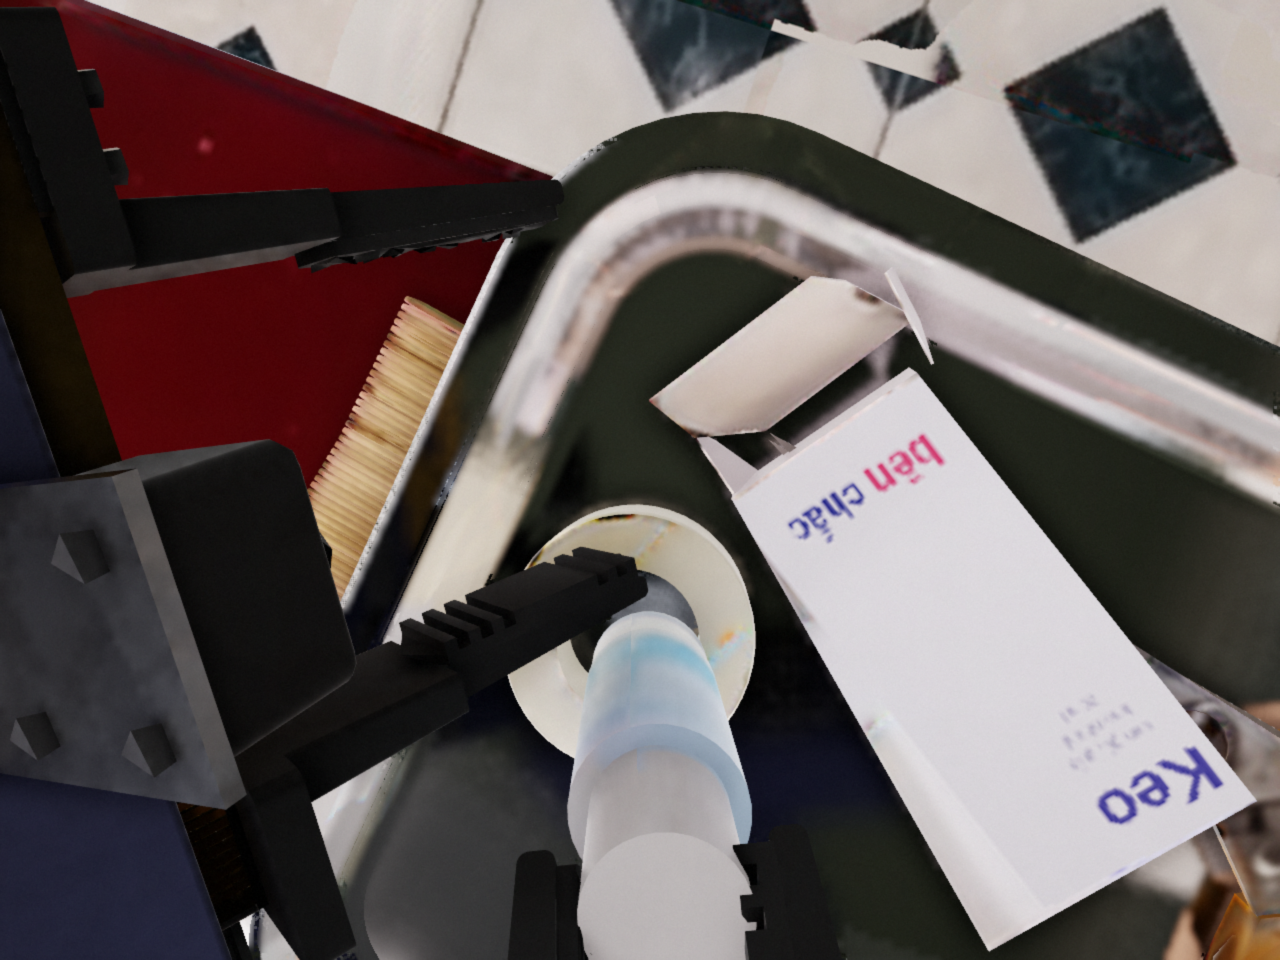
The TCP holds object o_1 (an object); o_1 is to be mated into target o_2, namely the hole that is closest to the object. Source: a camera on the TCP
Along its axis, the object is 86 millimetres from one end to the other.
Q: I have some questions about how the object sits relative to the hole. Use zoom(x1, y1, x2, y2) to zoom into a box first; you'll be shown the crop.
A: zoom(460, 510, 820, 870)
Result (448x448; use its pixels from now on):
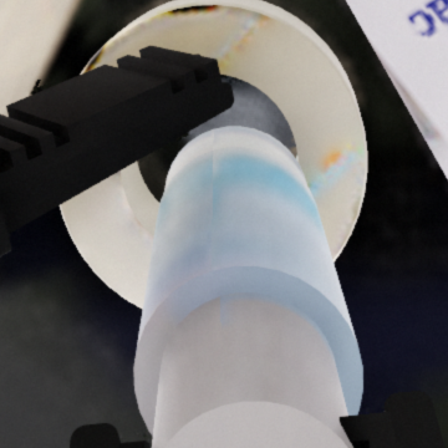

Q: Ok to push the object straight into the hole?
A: Not yet. Swing the object's rear end 3.7 deg left, pivoting on its leading end. Shift the object 4 mm left and 4 mm toward the top of the picture. Then guide it straight in.
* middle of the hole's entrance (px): (208, 165)
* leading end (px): (236, 196)
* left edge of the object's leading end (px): (163, 196)
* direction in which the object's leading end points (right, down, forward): [-0.01, -0.07, 1.00]

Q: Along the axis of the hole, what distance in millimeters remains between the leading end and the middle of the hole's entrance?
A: Can't tell exactly when looking along the axis: probably 0 to 9 mm. A look from the side would help.
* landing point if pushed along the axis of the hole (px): (237, 192)
